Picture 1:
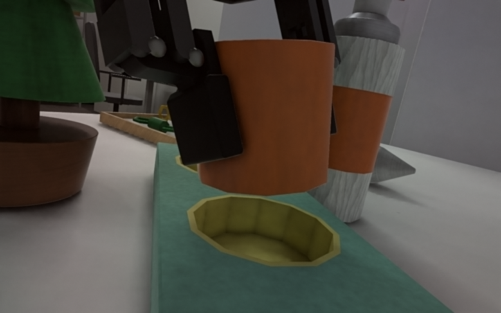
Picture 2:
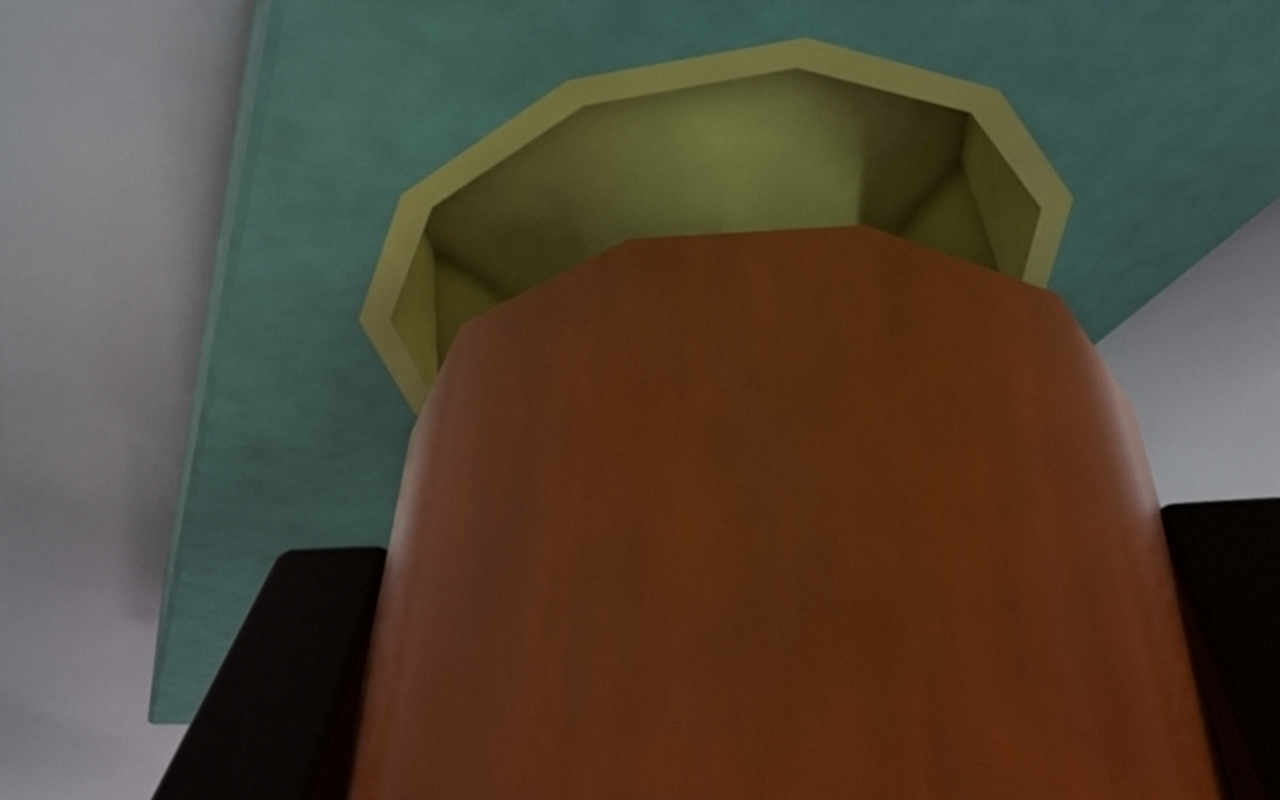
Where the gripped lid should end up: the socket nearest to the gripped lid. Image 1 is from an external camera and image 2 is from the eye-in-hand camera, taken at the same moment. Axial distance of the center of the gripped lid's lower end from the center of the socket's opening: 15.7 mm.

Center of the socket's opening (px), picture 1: (264, 223)
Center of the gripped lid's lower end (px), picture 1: (262, 173)
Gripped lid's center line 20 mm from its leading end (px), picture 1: (263, 113)
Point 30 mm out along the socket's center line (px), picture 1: (281, 134)
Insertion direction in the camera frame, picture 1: [-0.18, 0.96, 0.21]
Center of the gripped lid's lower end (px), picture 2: (761, 467)
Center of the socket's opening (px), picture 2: (716, 315)
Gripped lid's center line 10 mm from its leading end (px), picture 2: (765, 613)
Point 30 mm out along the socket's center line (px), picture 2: (791, 719)
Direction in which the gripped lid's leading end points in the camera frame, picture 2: [0.04, -0.80, 0.60]
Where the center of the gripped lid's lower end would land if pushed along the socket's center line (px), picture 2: (723, 270)
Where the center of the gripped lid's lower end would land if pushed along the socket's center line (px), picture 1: (254, 216)
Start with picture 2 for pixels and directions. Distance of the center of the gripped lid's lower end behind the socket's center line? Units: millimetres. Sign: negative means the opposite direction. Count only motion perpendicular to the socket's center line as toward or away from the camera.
-5
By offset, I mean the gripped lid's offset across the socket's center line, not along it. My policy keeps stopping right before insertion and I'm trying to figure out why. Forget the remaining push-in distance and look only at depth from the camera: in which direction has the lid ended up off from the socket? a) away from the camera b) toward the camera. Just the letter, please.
b
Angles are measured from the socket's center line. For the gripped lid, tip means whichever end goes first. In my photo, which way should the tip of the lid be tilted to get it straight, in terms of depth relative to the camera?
Toward the camera
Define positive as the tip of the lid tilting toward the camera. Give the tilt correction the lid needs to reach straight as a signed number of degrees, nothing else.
7
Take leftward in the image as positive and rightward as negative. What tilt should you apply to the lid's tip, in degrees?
8°
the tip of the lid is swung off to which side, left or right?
right
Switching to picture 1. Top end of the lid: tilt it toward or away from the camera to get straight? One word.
away
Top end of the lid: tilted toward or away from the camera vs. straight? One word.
toward
